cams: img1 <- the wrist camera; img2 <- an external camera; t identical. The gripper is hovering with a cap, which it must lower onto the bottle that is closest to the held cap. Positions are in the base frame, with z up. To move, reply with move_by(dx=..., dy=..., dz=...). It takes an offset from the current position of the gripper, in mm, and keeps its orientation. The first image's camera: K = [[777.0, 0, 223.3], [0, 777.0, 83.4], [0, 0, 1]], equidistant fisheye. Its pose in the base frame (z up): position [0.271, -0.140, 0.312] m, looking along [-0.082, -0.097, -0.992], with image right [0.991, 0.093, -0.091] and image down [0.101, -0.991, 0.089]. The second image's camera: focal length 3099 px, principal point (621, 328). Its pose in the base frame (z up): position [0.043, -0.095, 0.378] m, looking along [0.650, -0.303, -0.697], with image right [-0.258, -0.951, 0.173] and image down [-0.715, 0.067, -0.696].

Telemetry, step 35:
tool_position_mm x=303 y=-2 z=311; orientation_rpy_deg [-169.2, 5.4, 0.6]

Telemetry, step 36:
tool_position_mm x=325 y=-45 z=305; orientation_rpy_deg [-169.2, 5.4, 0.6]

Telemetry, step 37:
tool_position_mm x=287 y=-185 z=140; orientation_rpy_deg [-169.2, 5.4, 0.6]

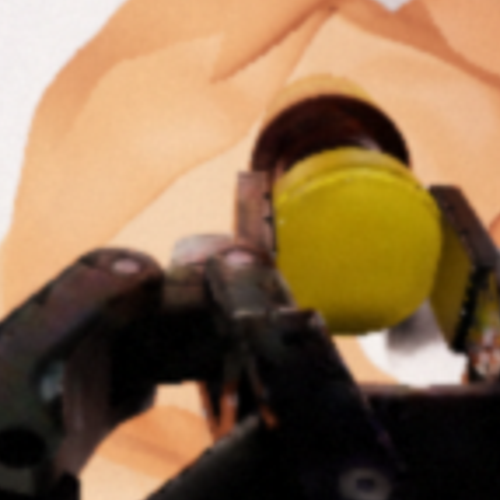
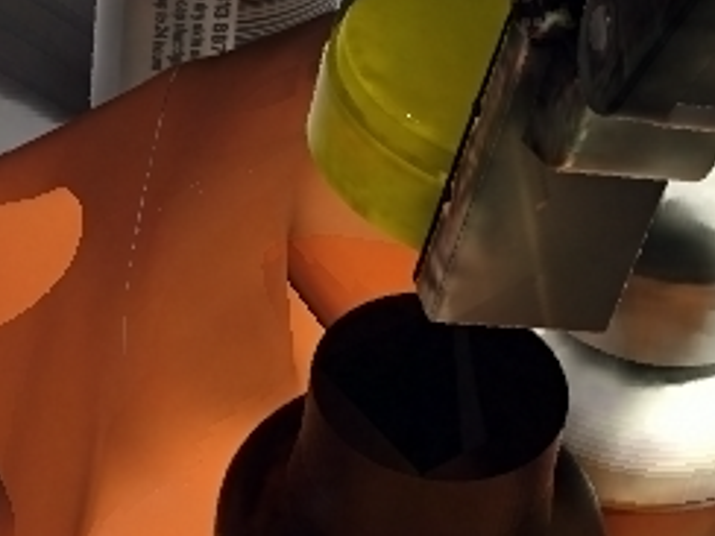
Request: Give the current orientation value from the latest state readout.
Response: [-169.2, 5.4, 0.6]
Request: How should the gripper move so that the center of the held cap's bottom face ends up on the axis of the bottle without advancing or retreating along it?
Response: move_by(dx=-1, dy=0, dz=0)
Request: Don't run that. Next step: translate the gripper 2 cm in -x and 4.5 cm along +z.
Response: move_by(dx=-20, dy=0, dz=45)
